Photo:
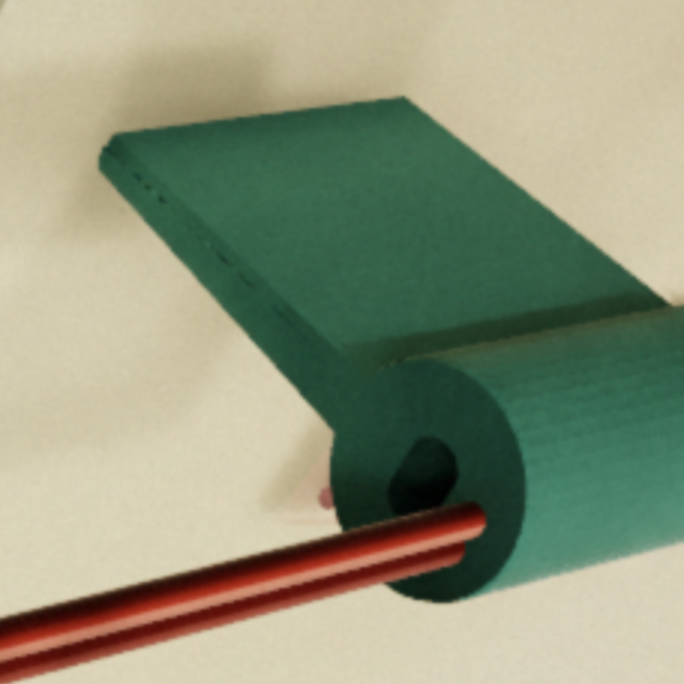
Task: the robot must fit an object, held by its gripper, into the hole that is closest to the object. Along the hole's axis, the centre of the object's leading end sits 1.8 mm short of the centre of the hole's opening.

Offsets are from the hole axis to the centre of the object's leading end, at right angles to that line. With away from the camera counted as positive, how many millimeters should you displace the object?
4.1 mm
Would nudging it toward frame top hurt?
No
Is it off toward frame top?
No
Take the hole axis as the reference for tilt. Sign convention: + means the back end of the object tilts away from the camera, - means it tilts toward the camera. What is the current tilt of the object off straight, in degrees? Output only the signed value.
-4
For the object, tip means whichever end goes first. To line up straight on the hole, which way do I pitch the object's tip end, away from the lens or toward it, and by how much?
Toward the lens, 4°
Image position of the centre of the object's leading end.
(459, 533)
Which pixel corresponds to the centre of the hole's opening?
(421, 482)
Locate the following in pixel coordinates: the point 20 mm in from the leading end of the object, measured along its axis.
(271, 581)
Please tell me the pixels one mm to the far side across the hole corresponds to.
10.0
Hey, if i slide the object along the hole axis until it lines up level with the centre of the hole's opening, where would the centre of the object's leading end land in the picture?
(476, 529)
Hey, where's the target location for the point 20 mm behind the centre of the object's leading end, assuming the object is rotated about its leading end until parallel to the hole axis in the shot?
(255, 582)
